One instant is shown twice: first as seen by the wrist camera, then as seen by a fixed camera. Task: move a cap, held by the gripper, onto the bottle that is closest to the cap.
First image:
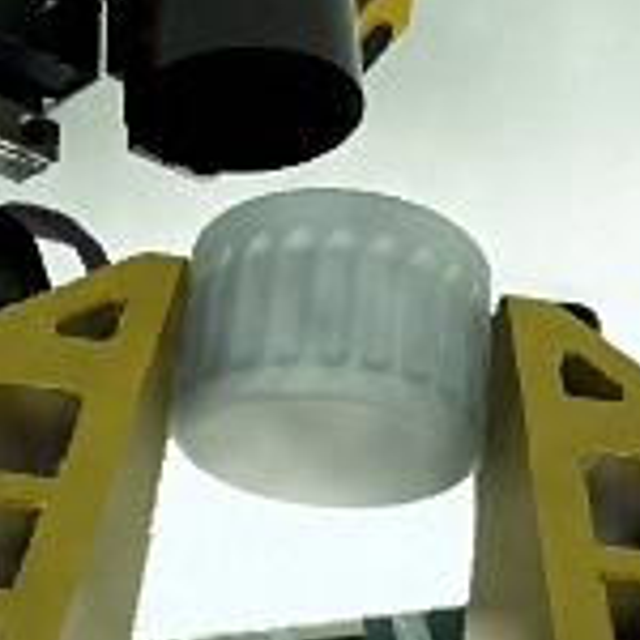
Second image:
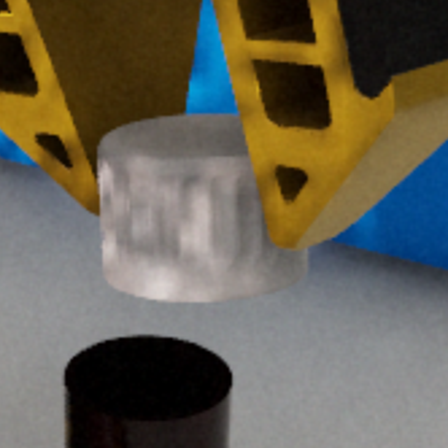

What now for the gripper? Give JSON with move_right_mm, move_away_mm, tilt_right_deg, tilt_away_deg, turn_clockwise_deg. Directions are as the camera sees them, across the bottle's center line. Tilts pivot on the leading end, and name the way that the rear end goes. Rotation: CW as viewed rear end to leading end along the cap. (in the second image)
{"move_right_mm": -8.2, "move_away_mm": 3.0, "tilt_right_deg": 4, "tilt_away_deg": -10, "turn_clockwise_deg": 0}
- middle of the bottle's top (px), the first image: [245, 115]
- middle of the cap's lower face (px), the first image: [340, 273]
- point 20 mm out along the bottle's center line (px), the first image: [255, 286]
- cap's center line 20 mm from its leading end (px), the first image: [324, 458]
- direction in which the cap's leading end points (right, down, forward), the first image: [0.09, -0.86, 0.50]
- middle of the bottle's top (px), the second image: [148, 376]
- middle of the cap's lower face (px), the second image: [206, 270]
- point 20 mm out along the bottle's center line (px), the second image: [150, 259]
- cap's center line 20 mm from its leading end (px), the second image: [200, 134]
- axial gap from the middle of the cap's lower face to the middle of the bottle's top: 20.0 mm
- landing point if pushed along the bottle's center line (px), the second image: [202, 388]
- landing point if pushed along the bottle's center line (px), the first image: [325, 100]
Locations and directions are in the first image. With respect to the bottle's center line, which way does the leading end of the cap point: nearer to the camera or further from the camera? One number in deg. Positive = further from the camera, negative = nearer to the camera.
7
